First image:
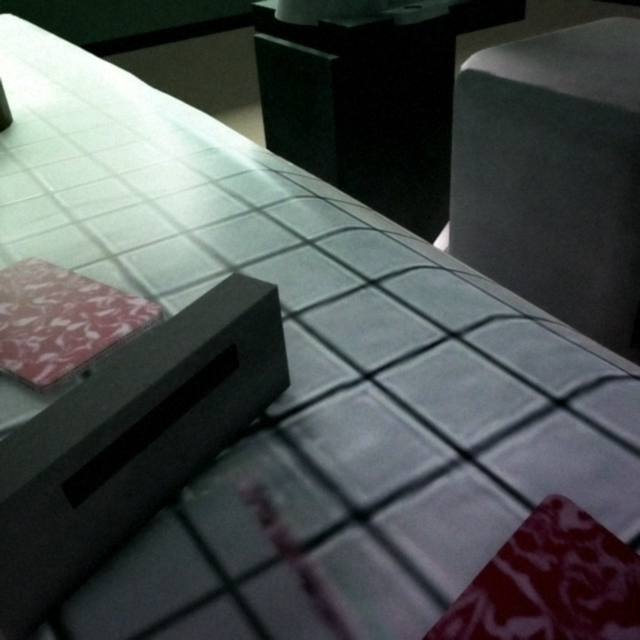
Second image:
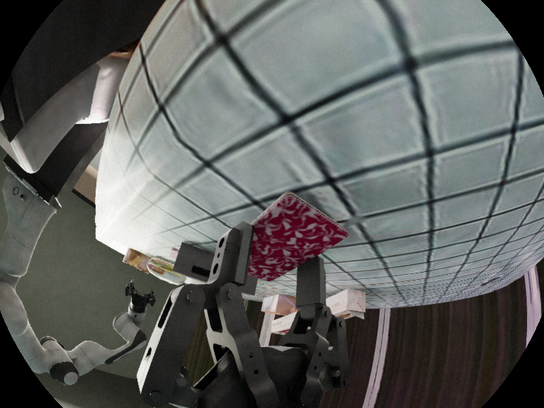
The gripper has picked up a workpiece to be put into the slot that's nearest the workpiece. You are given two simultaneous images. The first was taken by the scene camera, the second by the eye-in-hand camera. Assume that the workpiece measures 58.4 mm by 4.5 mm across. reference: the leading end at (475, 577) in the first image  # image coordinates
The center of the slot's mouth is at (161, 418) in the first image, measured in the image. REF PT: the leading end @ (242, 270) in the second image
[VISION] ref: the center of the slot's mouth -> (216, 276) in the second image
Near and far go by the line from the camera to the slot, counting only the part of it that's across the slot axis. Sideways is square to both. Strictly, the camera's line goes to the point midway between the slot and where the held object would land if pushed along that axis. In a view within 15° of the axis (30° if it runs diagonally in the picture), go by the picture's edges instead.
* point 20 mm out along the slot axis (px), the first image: (219, 445)
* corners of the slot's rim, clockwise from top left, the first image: (60, 485), (235, 341), (239, 366), (71, 512)
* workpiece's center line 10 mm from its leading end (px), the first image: (517, 615)
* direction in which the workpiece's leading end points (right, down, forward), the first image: [-0.71, -0.58, 0.40]
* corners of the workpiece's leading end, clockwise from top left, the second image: (214, 257), (268, 277), (268, 281), (213, 262)
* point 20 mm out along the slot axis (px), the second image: (219, 275)
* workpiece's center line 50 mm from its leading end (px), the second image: (281, 244)
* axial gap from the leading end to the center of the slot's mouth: 89 mm
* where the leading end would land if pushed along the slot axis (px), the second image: (218, 277)
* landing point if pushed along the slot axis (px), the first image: (151, 425)
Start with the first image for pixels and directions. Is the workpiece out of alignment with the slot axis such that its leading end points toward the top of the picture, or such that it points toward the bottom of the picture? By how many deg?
up, 18°
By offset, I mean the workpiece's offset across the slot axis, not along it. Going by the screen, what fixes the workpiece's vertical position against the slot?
Bring it higher
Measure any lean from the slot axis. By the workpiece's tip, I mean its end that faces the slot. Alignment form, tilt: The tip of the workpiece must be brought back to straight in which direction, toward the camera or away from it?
The tip must be brought back 10° away from the camera.
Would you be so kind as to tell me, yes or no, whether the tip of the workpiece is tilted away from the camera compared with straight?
No
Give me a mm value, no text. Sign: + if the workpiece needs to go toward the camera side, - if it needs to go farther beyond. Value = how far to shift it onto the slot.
-2
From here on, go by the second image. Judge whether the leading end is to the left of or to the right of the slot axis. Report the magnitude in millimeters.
right, 3 mm
